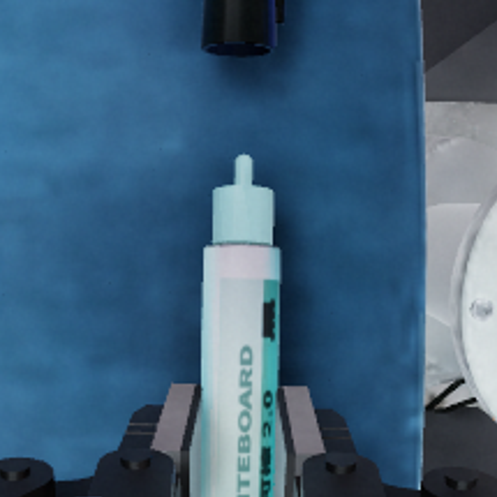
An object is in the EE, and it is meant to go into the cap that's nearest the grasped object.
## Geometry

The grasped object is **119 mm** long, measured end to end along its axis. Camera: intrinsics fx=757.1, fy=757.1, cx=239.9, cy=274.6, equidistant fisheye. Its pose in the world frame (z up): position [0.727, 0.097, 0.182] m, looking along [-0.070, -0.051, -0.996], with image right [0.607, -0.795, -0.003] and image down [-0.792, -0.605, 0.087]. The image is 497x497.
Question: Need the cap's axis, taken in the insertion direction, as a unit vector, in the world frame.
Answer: [0.81, 0.59, 0.00]
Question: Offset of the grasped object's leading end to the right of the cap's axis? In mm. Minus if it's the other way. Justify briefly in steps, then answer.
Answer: Leading end at (244, 154), cap at (238, 50)
Gap along the axis ≈ 22.8 mm
Pushed straight in, it lands at (246, 48)
Its miss has a component of 8.0 px to the right
Scale that way ≈ 4.67 px/mm
Offset = 8.0 / 4.67 = 1.7 mm
=> 1.7
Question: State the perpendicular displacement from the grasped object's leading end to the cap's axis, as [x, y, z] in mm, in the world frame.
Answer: [-1.0, 1.4, -1.7]
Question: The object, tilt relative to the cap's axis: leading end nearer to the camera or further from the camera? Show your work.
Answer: If it were straight, the object would be seen about 86° from end-on
It's seen about 77° from end-on
Its tail end leans 86 - 77 = 9° nearer to the camera, so its leading end points further from the camera
=> further
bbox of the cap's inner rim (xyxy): [206, 43, 270, 56]
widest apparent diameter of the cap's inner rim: 64 px
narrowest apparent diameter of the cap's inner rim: 13 px
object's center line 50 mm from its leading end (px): (239, 393)
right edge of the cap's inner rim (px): (270, 51)
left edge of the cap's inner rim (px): (205, 49)
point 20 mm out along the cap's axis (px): (236, 141)
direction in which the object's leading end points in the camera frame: [0.02, -1.00, 0.06]
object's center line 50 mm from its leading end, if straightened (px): (239, 387)
